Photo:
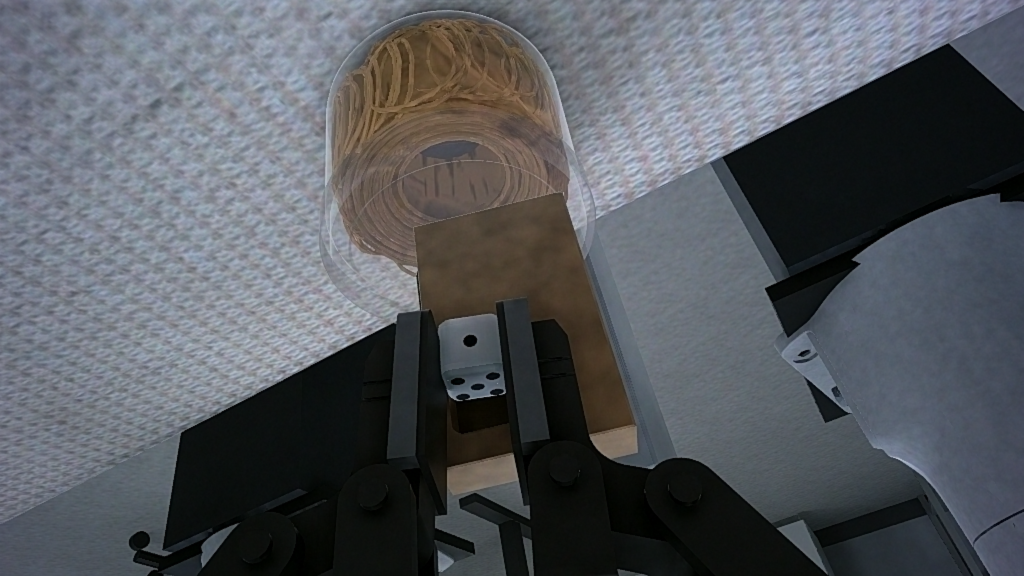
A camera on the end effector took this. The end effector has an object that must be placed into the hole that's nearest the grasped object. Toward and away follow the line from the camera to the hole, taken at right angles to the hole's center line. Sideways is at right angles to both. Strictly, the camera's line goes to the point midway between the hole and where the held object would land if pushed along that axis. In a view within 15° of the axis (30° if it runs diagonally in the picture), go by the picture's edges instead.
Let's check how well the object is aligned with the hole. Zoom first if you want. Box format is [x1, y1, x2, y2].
[410, 280, 570, 440]
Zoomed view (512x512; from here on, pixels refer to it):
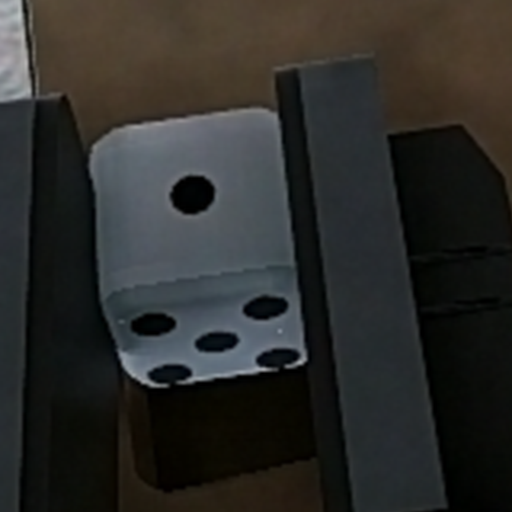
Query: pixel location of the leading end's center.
[221, 296]
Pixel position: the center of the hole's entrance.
[228, 381]
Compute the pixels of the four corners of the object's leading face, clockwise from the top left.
[120, 227], [305, 199], [327, 370], [132, 399]
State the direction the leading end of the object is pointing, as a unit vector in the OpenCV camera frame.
[0.09, 0.57, 0.82]
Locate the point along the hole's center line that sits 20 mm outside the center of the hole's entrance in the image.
[169, 245]
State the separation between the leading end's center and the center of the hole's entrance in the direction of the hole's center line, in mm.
6.8 mm
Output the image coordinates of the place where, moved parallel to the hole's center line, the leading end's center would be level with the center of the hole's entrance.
[239, 340]
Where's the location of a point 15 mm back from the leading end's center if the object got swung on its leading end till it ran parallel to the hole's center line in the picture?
[176, 188]
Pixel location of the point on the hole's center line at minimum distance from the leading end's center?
[209, 338]
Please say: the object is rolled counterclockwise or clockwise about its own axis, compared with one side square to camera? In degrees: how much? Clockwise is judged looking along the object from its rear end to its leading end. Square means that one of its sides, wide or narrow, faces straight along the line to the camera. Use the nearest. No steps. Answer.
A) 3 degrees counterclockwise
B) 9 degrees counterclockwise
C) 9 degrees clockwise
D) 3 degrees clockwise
C
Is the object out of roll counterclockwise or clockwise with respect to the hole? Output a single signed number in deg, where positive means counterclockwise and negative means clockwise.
-3
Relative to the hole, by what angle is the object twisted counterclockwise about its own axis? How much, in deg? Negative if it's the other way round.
-3
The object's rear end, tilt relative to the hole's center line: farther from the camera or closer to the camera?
Closer
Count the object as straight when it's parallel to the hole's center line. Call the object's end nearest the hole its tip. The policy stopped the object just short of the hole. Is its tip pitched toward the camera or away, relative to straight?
Its tip is pitched away from the camera.
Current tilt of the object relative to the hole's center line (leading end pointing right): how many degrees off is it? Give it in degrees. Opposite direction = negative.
-3
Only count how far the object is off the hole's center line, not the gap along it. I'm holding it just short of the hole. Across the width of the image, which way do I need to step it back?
To the left.
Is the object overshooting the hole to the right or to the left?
right
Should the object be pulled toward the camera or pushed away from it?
pulled
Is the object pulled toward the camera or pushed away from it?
pushed
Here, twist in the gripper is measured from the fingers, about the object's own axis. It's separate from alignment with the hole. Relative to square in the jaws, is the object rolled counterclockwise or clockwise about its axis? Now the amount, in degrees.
Counterclockwise, 1 degree
